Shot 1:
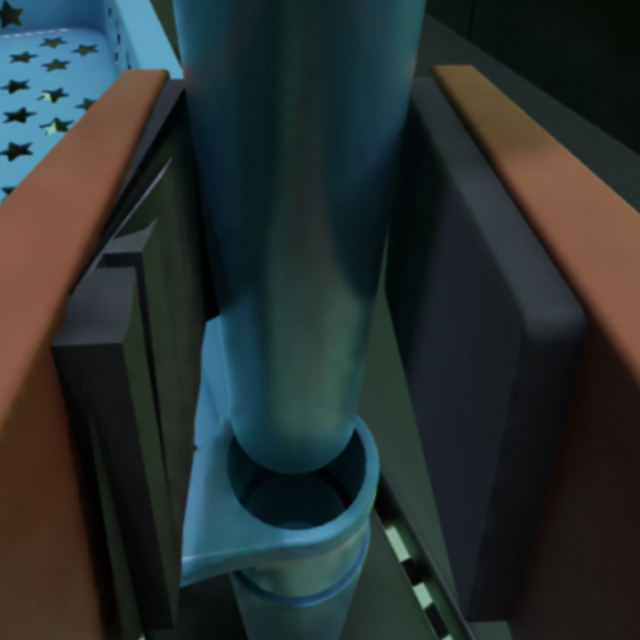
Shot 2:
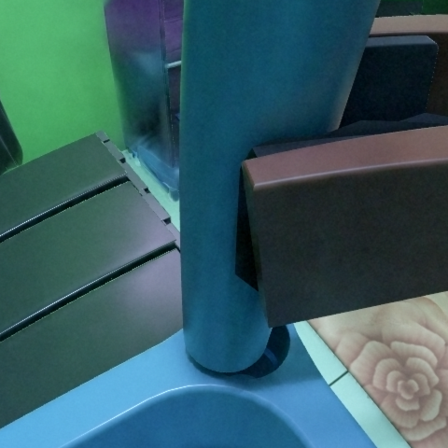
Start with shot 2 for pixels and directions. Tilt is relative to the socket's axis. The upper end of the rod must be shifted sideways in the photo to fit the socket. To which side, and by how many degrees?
Left, 4°

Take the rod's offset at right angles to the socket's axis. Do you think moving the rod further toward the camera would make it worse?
Yes

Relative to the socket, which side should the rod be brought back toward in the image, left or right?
Right

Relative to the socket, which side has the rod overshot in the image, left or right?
Left
